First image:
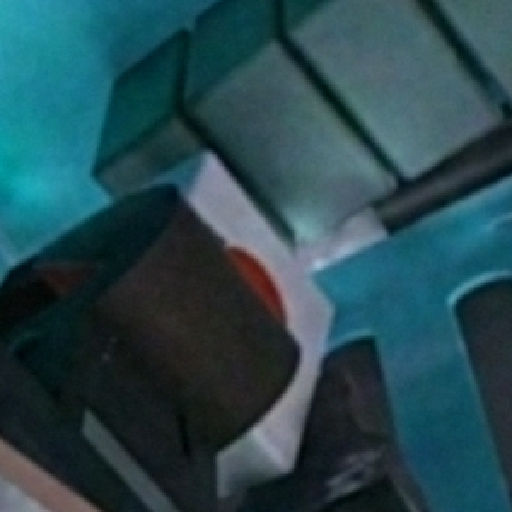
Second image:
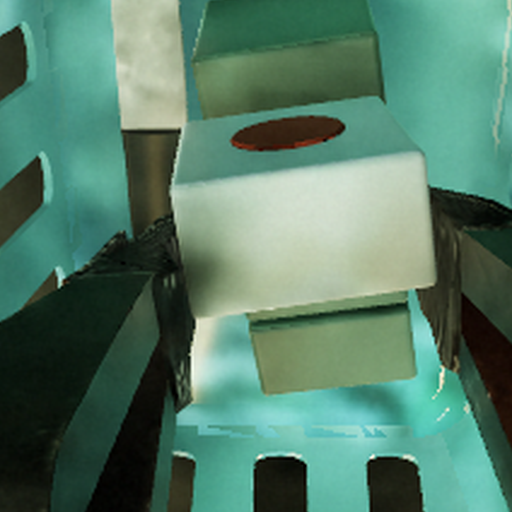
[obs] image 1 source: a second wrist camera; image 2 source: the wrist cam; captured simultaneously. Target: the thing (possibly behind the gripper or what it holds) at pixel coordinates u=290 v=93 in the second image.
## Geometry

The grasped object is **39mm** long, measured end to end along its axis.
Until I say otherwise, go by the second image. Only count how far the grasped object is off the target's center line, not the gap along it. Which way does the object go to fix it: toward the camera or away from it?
Toward the camera, 7 mm.

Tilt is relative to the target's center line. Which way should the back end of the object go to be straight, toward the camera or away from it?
Away from the camera, by 11°.

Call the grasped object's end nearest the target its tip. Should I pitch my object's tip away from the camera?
No.

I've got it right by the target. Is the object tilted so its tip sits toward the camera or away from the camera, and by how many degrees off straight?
Tip away from the camera, 11°

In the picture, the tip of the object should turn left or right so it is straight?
right

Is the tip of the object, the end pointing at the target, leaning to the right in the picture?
No

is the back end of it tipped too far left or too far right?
right

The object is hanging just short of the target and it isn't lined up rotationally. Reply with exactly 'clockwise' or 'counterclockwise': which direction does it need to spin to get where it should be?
counterclockwise

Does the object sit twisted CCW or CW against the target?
It sits twisted 2° CW.

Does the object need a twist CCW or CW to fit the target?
It needs a 2° twist CCW.

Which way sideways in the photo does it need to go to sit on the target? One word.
right

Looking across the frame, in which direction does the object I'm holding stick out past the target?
To the left.

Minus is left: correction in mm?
1 mm
